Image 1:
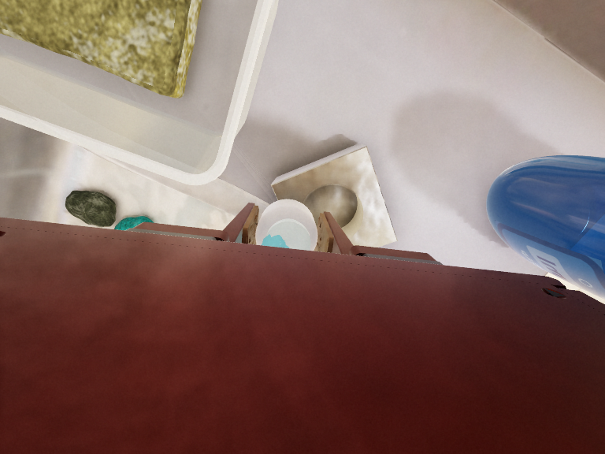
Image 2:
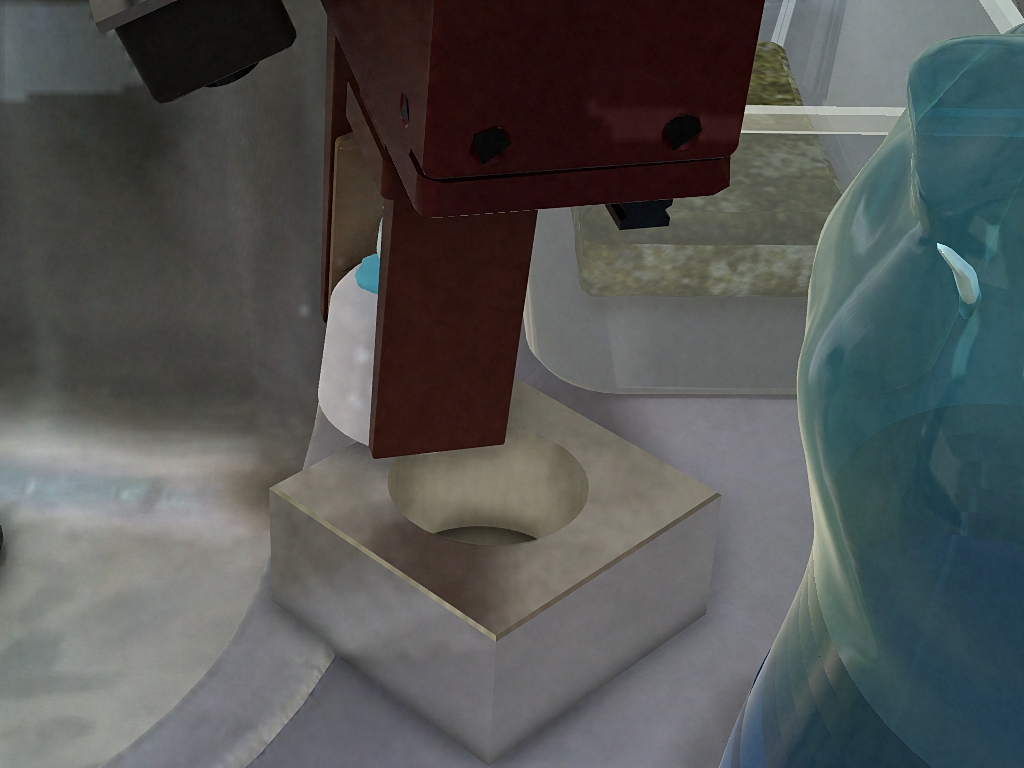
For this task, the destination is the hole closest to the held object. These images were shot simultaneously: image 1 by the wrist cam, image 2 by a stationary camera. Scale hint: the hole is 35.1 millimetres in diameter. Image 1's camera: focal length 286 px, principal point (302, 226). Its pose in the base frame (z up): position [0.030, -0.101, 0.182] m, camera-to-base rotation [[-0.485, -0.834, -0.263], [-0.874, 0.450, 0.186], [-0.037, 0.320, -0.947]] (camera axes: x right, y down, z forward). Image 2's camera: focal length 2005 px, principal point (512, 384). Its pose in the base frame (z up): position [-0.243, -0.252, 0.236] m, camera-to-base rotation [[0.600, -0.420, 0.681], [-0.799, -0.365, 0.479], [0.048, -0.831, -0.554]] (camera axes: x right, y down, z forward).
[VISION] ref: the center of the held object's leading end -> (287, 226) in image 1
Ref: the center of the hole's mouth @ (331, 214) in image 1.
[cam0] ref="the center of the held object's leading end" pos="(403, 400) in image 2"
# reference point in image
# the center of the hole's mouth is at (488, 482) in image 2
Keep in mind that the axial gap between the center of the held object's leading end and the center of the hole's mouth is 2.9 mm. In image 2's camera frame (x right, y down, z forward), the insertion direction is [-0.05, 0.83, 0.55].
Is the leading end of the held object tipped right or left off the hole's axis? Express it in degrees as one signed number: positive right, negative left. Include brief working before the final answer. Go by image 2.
Leading end at (403, 400)
10 mm back along its center line: (409, 356)
If it were straight, that would be at (404, 354)
The difference has a component of 5.9 px right
At about 5.6 px/mm, that's 5.9 / 5.6 = 1.1 mm
Its tail end leans asin(1.1 / 10) = 6° that way, so its leading end points left
So: -6
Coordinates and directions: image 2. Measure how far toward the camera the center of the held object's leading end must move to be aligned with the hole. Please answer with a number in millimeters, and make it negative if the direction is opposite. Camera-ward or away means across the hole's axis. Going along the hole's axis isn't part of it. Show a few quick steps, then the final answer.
Image 2: leading end at (403, 400), hole at (488, 482)
Image 1: leading end at (287, 226), hole at (331, 214)
Let g be the gap along the axis, d the offset away from image 2's camera, and s the offset to the right in image 2
s ≈ -15.7 mm
In image 2 it looks 14.1 mm out along the axis: 0.8 g + 0.59 d + 0.02 s = 14.1
In image 1 it looks -25.6 mm across the axis (right is positive): -0.8 d + 0.6 s = -25.6
Solving: g = 3.1 mm, d = 20.2 mm
So: 20.2
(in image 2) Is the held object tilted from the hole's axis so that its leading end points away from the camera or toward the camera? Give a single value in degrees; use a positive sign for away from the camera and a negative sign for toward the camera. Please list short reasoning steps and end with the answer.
If it were straight, the held object would be seen about 56° from end-on
It's seen about 54° from end-on
Its tail end leans 56 - 54 = 2° toward the camera, so its leading end points away from the camera
So: 2
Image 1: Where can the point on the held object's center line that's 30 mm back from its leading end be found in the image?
(286, 242)
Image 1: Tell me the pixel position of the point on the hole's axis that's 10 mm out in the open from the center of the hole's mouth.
(332, 220)
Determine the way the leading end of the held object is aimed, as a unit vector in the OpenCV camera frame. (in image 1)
[-0.04, -0.24, 0.97]
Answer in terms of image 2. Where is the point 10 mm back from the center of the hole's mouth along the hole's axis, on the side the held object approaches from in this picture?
(490, 435)
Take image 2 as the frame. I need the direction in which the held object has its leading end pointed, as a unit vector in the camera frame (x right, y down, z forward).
[-0.15, 0.80, 0.58]
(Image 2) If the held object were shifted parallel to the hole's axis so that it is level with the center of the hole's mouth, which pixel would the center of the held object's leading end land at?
(402, 413)
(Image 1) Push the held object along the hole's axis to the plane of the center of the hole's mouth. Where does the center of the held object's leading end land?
(287, 225)
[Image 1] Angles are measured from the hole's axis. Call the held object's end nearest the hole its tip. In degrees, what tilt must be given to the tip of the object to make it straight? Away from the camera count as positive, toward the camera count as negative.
-5°
